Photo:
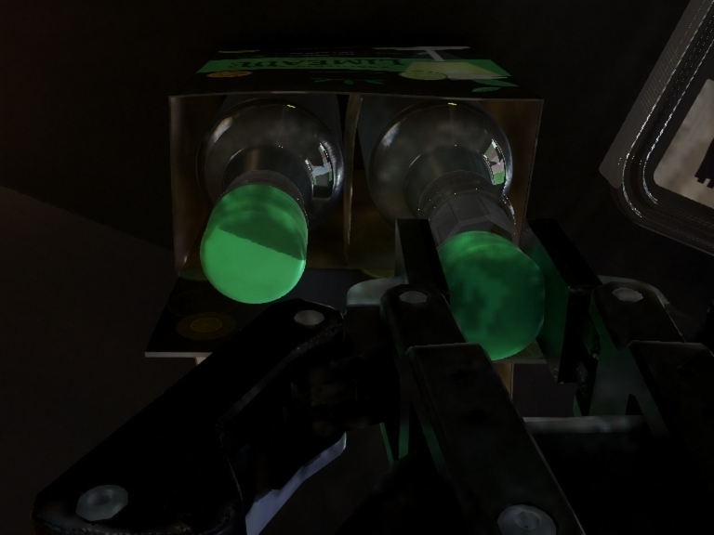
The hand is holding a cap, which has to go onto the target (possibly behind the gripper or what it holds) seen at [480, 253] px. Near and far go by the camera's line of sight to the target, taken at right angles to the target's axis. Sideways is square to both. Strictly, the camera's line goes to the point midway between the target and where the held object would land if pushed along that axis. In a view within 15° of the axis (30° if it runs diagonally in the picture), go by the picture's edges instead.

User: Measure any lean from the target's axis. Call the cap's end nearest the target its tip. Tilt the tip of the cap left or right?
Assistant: Right

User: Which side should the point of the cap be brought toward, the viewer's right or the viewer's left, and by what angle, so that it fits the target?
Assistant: The viewer's right, 4.7°

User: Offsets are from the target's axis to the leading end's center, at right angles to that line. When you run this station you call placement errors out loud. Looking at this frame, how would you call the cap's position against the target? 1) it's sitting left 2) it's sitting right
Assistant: 1

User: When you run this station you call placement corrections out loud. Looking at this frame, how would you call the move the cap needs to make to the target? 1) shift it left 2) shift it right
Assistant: 2

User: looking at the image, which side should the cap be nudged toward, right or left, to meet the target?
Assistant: right

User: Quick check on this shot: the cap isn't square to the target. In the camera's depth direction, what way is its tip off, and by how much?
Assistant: Away from the camera, 10.2°

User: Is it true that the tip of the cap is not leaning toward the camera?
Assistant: Yes

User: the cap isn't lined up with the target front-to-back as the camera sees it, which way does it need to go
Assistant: forward, toward the camera
